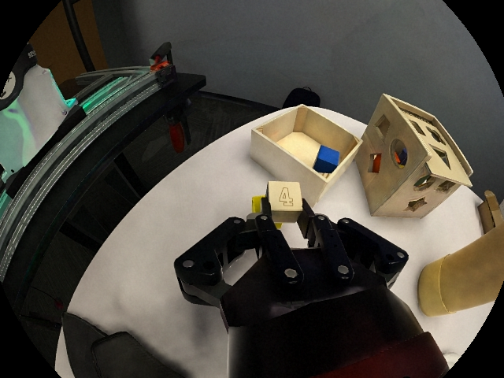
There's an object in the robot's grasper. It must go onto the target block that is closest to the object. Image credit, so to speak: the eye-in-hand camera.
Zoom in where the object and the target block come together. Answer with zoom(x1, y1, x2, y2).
zoom(230, 170, 330, 270)
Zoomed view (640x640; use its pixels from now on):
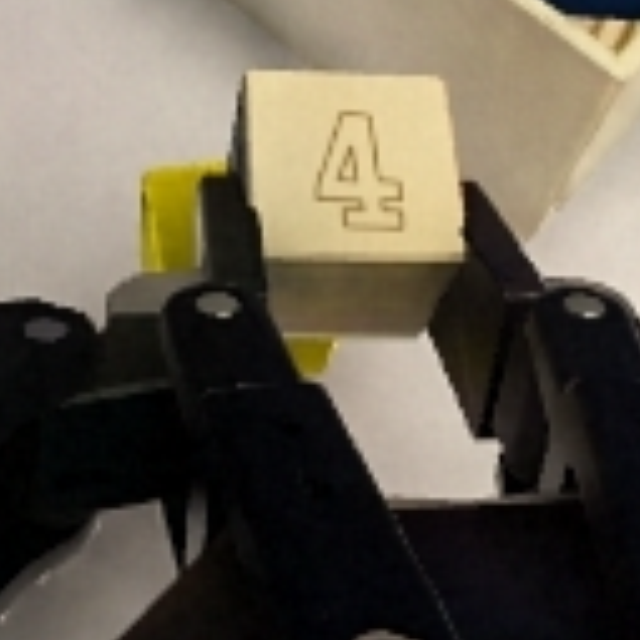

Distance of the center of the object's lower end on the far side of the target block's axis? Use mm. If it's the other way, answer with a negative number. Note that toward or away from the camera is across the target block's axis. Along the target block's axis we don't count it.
-2.9

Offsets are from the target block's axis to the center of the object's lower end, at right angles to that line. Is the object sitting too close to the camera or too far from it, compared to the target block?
Too close

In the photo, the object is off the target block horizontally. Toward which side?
The right side

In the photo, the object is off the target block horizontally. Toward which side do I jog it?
The left side

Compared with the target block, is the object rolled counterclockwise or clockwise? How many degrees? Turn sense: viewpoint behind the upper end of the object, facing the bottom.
9° clockwise

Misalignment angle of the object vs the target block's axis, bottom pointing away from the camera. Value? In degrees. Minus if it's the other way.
2

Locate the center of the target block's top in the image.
(246,235)

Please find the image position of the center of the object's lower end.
(321,253)

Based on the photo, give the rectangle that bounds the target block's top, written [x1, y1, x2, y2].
[140, 147, 357, 332]

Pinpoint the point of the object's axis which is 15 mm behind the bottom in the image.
(337,207)

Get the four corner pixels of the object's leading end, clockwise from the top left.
(225,169), (403,172), (421,341), (229,341)

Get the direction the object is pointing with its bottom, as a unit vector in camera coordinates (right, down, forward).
[-0.03, 0.54, 0.84]

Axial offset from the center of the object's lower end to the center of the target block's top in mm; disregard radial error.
5.6 mm

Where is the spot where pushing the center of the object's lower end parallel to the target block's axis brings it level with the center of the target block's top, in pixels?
(315,270)

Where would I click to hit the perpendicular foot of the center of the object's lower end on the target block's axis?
(250,218)

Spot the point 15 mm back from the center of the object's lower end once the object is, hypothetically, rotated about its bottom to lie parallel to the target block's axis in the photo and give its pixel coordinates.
(337,204)
